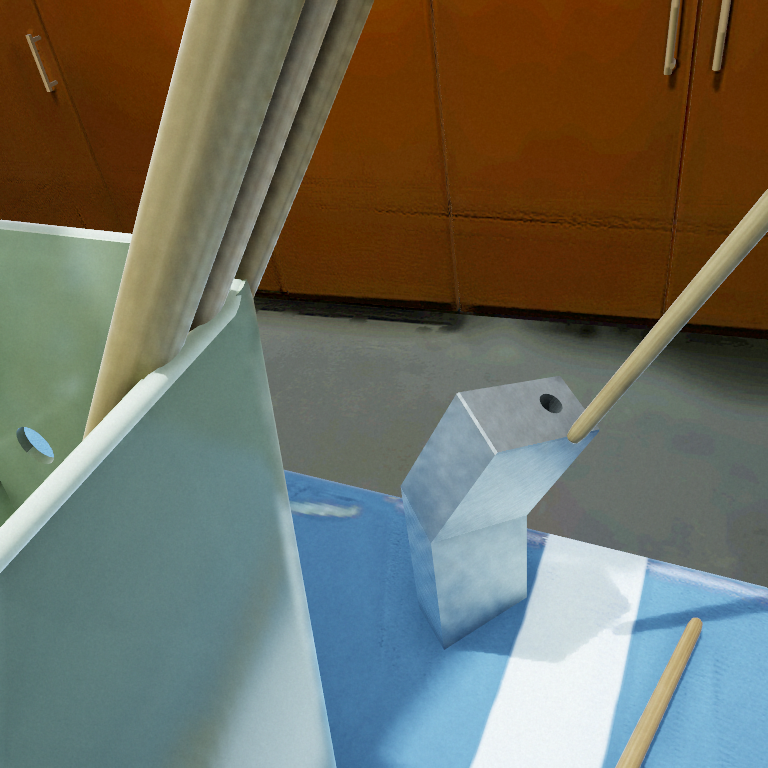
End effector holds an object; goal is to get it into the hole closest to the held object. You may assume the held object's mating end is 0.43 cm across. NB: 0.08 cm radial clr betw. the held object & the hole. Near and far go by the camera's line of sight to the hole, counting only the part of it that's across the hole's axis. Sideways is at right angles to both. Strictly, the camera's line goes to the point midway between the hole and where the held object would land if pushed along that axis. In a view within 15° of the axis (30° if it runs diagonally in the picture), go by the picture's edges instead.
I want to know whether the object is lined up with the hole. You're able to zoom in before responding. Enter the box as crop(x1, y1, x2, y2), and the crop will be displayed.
crop(500, 330, 730, 560)
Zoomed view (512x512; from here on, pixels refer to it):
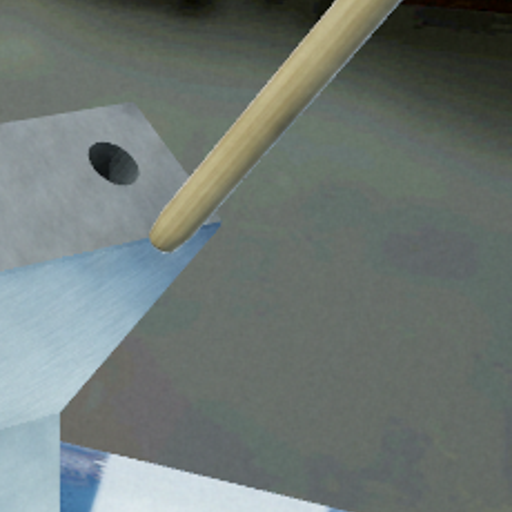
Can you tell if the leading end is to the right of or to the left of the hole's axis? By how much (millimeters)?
Right, 8.6 mm
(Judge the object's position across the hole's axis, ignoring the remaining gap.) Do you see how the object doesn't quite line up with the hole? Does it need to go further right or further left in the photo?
It needs to go further left.
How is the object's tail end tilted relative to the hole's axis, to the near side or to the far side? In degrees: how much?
Far side, 17°
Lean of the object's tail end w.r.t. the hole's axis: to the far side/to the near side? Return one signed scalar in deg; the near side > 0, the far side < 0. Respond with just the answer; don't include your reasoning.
-17
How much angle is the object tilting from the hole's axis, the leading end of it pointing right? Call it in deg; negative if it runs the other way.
-1
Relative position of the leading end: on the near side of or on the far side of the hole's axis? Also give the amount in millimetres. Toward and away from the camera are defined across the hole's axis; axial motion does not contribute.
Near side, 7.1 mm
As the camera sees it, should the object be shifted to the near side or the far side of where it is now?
the far side
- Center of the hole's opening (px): [113, 163]
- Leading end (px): [158, 246]
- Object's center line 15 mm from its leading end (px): [253, 135]
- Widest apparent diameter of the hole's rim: 58 px
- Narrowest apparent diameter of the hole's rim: 35 px
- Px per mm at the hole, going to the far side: 5.9
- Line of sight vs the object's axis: 68°
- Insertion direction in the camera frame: [-0.32, 0.65, 0.69]
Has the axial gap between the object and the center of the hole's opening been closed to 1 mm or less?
Yes
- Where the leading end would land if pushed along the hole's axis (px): [155, 249]
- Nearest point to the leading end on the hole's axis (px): [116, 160]
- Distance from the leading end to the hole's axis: 11.1 mm
